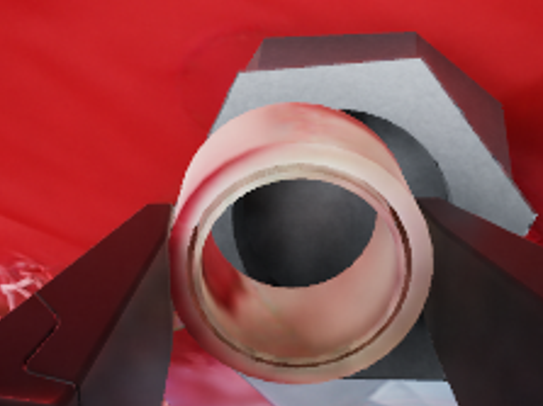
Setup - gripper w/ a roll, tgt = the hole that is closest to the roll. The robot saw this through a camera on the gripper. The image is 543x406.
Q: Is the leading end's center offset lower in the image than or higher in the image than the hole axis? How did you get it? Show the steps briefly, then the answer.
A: Leading end at (292, 210), hole at (339, 220)
Gap along the axis ≈ 8.0 mm
Pushed straight in, it lands at (297, 202)
Its miss has a component of 16.6 px toward the top of the picture
Scale that way ≈ 5.91 px/mm
Offset = 16.6 / 5.91 = 2.8 mm
Answer: higher

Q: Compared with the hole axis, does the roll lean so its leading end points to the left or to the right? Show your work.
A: Leading end at (292, 210)
10 mm back along its center line: (295, 241)
If it were straight, that would be at (284, 222)
The difference has a component of 11.2 px to the right
At about 6.87 px/mm, that's 11.2 / 6.87 = 1.6 mm
Its tail end leans asin(1.6 / 10) = 9° that way, so its leading end points to the left
Answer: left

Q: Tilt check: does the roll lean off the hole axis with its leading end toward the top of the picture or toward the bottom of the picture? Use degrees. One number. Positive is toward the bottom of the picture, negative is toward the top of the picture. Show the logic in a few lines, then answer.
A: Leading end at (292, 210)
10 mm back along its center line: (295, 241)
If it were straight, that would be at (284, 222)
The difference has a component of 19.2 px toward the bottom of the picture
At about 6.86 px/mm, that's 19.2 / 6.86 = 2.8 mm
Its tail end leans asin(2.8 / 10) = 16° that way, so its leading end points toward the top of the picture
Answer: -16

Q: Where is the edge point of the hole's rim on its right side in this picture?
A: (458, 226)

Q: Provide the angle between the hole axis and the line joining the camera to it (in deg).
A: 11

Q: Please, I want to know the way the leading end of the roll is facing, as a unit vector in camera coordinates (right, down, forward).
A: [0.07, -0.27, 0.96]

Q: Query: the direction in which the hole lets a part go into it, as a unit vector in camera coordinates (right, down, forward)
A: [0.24, 0.01, 0.97]
